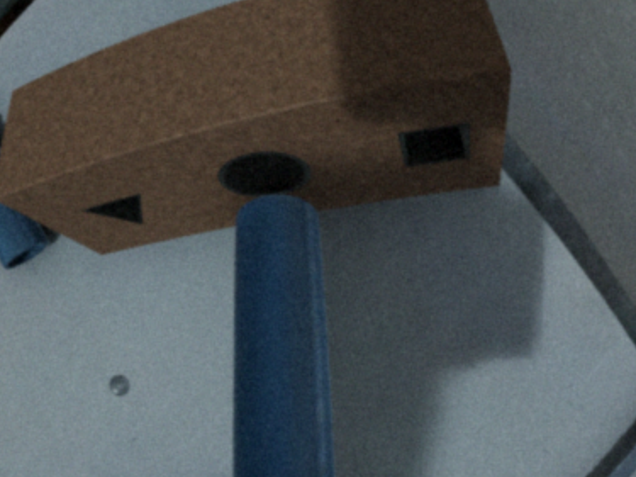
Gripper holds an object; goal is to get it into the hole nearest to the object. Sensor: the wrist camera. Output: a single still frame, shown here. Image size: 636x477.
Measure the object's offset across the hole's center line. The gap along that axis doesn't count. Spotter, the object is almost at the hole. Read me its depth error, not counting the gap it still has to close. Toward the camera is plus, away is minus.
+2 mm
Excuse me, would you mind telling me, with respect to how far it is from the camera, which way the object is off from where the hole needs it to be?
Too near the camera
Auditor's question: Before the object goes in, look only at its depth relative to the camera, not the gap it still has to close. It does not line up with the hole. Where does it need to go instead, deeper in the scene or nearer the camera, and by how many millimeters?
Deeper in the scene, 2 mm
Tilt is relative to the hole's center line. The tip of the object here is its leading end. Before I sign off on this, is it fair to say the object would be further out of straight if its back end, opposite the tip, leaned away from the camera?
No
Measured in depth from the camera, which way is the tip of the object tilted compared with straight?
Away from the camera
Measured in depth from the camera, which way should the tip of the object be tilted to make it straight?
Toward the camera
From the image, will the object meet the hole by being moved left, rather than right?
Yes
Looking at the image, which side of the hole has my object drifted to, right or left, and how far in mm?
Right, 3 mm
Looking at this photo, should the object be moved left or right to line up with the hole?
It should be moved left.
